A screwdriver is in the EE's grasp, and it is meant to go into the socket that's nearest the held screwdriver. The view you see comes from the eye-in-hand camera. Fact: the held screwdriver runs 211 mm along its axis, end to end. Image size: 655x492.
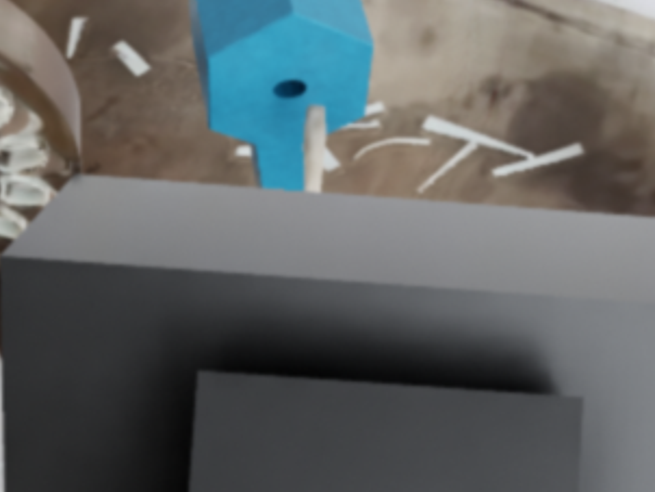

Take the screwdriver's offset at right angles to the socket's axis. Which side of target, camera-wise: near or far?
Near.

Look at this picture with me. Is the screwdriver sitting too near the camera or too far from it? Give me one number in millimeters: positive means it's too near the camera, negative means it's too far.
+2.8 mm

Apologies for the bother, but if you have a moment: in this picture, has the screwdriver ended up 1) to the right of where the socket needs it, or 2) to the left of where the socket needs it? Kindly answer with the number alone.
1

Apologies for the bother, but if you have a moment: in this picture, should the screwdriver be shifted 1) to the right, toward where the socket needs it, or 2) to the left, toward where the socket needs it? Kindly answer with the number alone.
2

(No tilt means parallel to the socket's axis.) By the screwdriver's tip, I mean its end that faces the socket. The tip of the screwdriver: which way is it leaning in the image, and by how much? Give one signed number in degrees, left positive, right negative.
-12°
